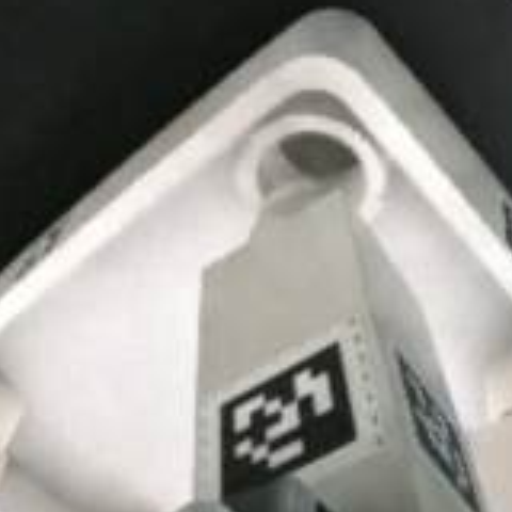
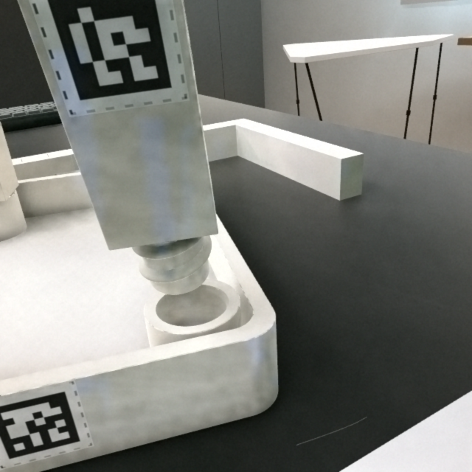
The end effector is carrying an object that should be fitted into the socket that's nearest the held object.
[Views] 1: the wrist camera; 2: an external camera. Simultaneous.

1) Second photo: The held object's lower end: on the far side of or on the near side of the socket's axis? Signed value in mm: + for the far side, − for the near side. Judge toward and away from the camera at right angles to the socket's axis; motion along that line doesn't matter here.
2.4
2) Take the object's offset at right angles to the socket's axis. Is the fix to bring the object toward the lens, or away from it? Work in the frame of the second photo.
Toward the lens, 2.4 mm.
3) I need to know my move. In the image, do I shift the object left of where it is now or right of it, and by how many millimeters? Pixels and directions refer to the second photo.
Right of it, 2.6 mm
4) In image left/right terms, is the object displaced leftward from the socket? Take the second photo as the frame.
Yes
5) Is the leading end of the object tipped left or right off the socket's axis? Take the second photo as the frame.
right
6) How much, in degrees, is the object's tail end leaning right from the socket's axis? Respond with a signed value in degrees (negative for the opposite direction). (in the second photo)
-4
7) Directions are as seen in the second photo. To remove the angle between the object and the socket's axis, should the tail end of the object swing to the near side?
no
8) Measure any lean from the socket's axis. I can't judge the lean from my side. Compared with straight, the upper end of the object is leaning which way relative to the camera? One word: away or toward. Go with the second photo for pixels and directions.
toward
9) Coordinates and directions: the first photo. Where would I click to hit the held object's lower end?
(303, 220)
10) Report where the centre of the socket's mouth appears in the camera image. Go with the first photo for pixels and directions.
(311, 181)
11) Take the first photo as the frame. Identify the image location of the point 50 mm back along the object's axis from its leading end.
(325, 366)
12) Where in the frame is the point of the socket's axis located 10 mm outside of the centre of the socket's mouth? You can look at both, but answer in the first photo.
(305, 205)
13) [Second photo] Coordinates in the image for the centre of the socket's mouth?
(191, 303)
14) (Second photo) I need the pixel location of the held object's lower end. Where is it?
(179, 274)
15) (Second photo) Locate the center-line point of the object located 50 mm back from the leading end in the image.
(146, 136)
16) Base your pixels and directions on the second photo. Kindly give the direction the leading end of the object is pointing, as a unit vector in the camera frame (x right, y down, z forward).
[0.10, 0.78, 0.62]
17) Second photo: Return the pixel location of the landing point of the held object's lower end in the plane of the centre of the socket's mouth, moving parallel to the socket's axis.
(183, 301)
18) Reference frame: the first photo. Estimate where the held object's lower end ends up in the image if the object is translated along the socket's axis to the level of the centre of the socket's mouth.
(310, 195)
